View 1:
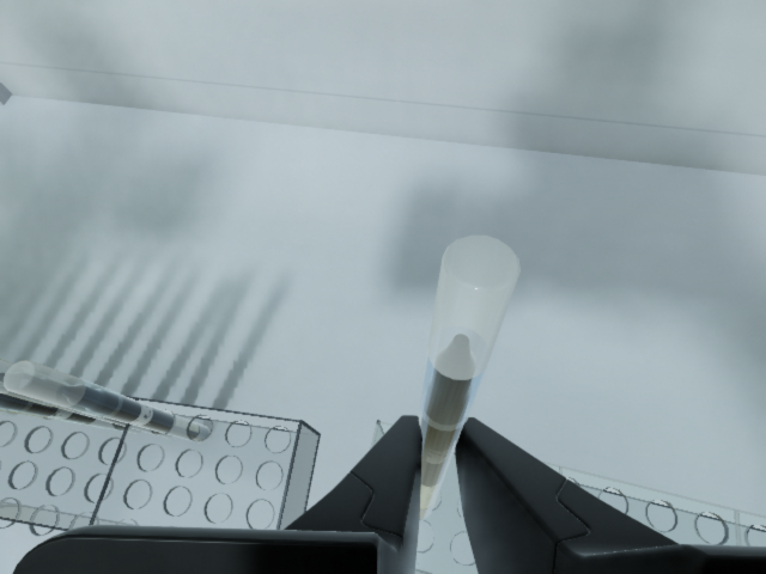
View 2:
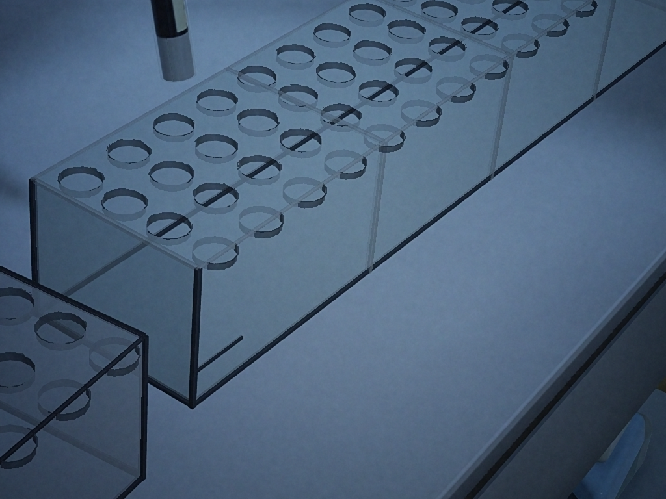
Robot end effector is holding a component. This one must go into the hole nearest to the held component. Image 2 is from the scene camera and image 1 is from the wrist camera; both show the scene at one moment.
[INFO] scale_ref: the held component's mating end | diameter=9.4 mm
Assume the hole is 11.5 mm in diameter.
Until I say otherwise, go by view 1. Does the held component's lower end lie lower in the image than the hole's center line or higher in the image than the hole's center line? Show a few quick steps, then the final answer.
Leading end at (420, 504), hole at (427, 495)
Gap along the axis ≈ 33.6 mm
Pushed straight in, it lands at (419, 504)
Its miss has a component of 8.4 px toward the bottom of the picture
Scale that way ≈ 2.61 px/mm
Offset = 8.4 / 2.61 = 3.2 mm
So: Lower
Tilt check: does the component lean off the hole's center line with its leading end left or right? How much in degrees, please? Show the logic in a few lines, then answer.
Leading end at (420, 504)
50 mm back along its center line: (430, 460)
If it were straight, that would be at (420, 505)
The difference has a component of 12.3 px right
At about 3.85 px/mm, that's 12.3 / 3.85 = 3.2 mm
Its rear end leans asin(3.2 / 50) = 4° that way, so its leading end points left
So: Left, 4°
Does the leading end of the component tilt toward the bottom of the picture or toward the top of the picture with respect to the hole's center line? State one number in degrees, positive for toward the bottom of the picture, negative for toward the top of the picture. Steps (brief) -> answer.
Leading end at (420, 504)
50 mm back along its center line: (430, 460)
If it were straight, that would be at (420, 505)
The difference has a component of 44.6 px toward the top of the picture
At about 4.18 px/mm, that's 44.6 / 4.18 = 10.7 mm
Its rear end leans asin(10.7 / 50) = 12° that way, so its leading end points toward the bottom of the picture
So: 12
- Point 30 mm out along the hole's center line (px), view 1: (428, 494)
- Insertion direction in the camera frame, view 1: [0.07, 0.43, 0.90]
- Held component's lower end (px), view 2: (178, 75)
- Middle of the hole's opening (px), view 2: (171, 173)
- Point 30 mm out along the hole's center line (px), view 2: (173, 78)
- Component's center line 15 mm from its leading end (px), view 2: (170, 20)
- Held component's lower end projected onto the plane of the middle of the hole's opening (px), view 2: (176, 182)
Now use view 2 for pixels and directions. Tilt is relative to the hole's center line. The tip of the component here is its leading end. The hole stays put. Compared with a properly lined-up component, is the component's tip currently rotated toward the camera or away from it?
The tip is rotated 9° toward the camera.
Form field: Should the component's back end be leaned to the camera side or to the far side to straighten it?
The back end should be leaned 9° to the camera side.
